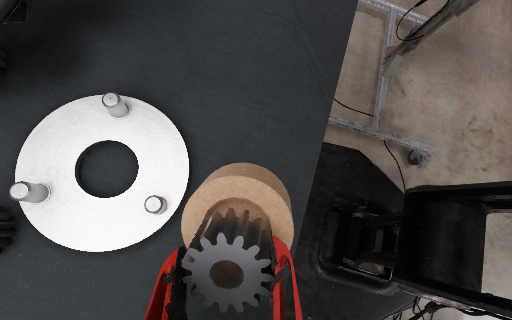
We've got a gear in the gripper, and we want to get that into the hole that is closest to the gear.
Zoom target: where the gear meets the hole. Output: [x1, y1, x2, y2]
[140, 160, 300, 320]
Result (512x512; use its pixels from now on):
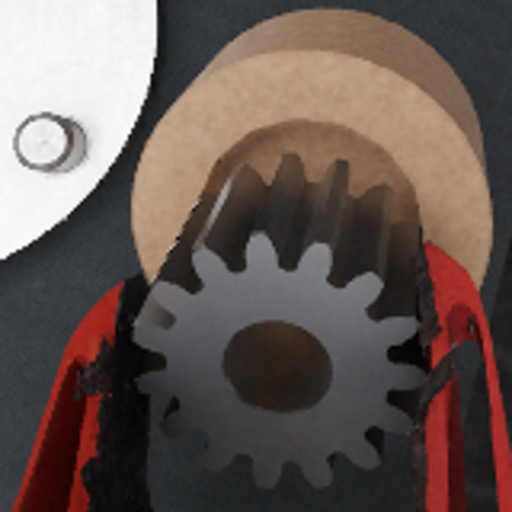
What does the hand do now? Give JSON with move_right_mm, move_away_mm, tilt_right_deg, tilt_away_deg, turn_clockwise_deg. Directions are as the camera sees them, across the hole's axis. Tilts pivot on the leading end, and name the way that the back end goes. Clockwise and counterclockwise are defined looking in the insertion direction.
{"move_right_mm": -1.3, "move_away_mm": 4.5, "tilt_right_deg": -1, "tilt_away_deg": -3, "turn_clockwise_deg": 0}
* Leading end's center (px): (304, 266)
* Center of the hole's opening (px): (309, 226)
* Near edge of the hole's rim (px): (339, 124)
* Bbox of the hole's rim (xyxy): [198, 118, 422, 328]
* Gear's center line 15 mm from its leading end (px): (289, 322)
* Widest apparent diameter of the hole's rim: 226 px
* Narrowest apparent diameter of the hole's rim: 206 px
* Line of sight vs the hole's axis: 28°
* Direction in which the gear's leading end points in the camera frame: [0.08, -0.27, 0.96]
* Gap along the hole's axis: 22 mm
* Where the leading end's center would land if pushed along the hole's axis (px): (321, 208)
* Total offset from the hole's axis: 5 mm
